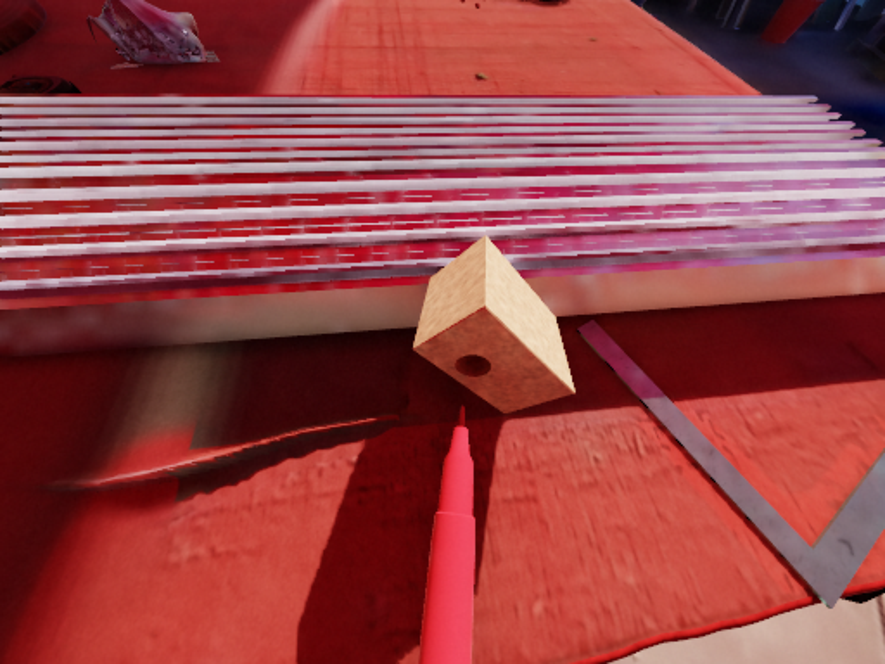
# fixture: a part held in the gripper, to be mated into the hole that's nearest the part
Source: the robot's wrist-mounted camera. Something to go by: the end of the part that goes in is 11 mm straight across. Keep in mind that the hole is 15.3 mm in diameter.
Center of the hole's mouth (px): [472, 366]
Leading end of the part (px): [462, 405]
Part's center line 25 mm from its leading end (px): [456, 488]
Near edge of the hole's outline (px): [473, 354]
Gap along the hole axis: 22.3 mm
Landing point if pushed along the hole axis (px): [465, 354]
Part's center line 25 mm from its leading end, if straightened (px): [457, 487]
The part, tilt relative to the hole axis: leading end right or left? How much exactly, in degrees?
0°
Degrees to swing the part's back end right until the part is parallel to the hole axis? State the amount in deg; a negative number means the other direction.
0
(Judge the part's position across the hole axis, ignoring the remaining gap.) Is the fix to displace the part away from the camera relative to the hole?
Yes
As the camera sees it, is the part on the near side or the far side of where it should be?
the near side
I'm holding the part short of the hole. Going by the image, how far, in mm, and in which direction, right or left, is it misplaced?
3.1 mm, left
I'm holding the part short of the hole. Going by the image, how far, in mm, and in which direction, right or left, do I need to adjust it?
3.1 mm, right
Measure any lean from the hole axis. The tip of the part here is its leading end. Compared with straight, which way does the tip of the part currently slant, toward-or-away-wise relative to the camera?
Toward the camera
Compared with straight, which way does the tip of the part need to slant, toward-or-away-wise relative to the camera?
Away from the camera
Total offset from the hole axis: 8.0 mm
